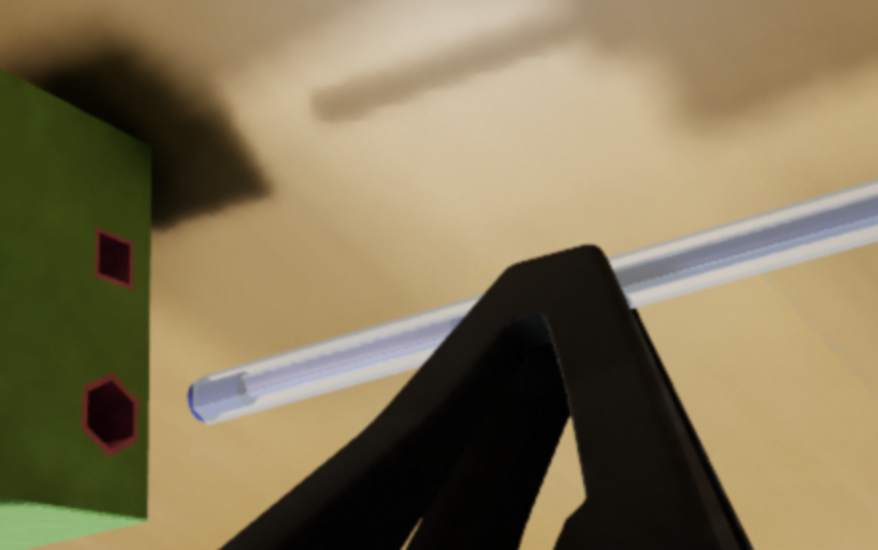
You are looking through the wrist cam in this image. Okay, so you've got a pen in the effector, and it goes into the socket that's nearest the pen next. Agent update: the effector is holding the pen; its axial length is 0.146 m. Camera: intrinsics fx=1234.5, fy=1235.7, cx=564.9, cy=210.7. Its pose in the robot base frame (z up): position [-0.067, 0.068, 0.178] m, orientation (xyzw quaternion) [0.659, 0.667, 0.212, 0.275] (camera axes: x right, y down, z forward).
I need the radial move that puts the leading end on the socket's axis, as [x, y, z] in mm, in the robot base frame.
[-0.4, -0.2, -2.7]
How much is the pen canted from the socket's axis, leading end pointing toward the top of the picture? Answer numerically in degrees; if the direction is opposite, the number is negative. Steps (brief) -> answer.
Leading end at (200, 404)
50 mm back along its center line: (480, 324)
If it were straight, that would be at (482, 330)
The difference has a component of 6.2 px toward the top of the picture
At about 7.0 px/mm, that's 6.2 / 7.0 = 0.9 mm
Its back end leans asin(0.9 / 50) = 1° that way, so its leading end points toward the bottom of the picture
So: -1
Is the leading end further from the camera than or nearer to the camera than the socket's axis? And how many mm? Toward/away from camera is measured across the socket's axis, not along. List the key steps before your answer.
Leading end at (200, 404), socket at (111, 414)
Gap along the axis ≈ 18.7 mm
Pushed straight in, it lands at (106, 428)
Its miss has a component of 7.5 px nearer to the camera
Scale that way ≈ 4.35 px/mm
Offset = 7.5 / 4.35 = 1.7 mm
So: 1.7 mm nearer
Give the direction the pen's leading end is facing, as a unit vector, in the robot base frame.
[0.41, -0.91, 0.01]
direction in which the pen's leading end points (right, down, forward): [-0.90, 0.28, 0.33]
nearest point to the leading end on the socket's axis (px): (203, 389)
